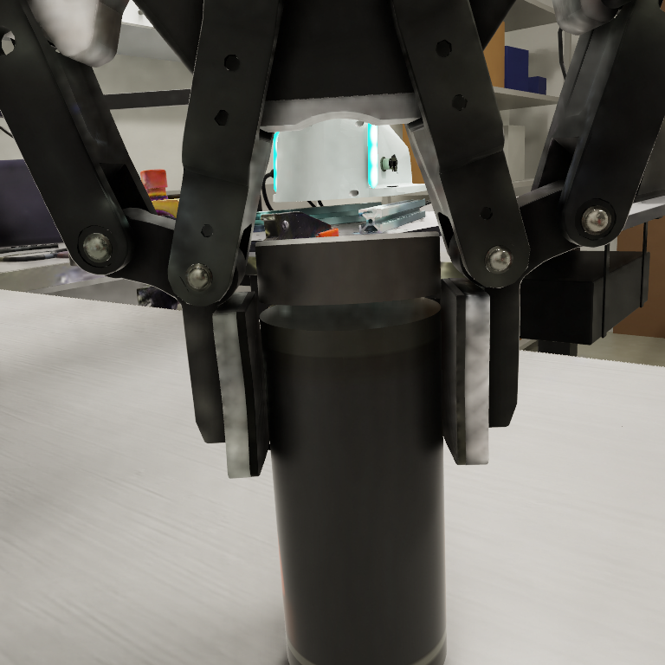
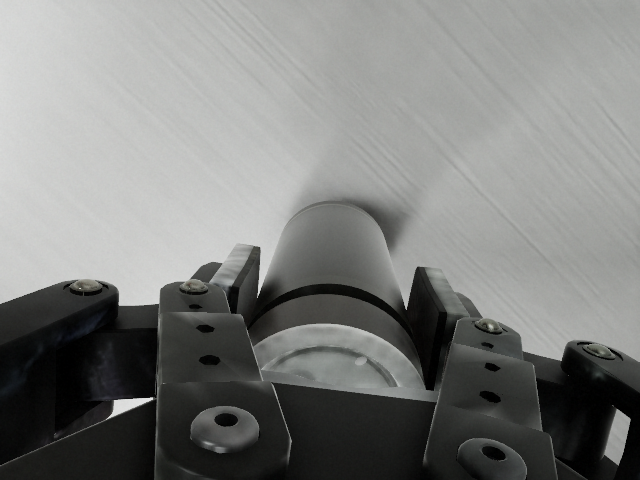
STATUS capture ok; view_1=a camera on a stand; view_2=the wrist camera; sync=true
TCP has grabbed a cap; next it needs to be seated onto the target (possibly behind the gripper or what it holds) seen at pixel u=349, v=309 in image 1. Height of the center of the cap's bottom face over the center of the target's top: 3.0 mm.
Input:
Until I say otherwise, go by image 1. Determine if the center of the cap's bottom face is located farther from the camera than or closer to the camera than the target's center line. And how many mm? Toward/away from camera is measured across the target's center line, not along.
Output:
0.5 mm farther
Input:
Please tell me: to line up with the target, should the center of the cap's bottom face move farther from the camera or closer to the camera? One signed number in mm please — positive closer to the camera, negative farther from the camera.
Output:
0.5
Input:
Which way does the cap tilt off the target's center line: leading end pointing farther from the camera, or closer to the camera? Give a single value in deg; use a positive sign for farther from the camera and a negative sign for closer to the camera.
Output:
-6
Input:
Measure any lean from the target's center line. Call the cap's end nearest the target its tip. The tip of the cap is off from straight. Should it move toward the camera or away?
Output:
away
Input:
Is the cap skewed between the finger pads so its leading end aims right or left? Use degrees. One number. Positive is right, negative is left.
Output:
0
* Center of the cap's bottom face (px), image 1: (349, 295)
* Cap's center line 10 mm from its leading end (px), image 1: (347, 250)
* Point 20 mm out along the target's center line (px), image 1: (344, 218)
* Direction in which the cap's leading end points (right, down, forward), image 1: [0.06, 0.99, 0.14]
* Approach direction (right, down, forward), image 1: [0.06, 0.97, 0.24]
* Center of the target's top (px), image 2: (328, 369)
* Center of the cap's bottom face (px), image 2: (327, 378)
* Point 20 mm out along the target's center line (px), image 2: (327, 420)
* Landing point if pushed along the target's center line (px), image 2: (327, 371)
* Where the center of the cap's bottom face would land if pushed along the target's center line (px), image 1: (350, 308)
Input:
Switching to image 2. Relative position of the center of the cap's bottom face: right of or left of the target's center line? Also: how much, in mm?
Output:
0.2 mm left
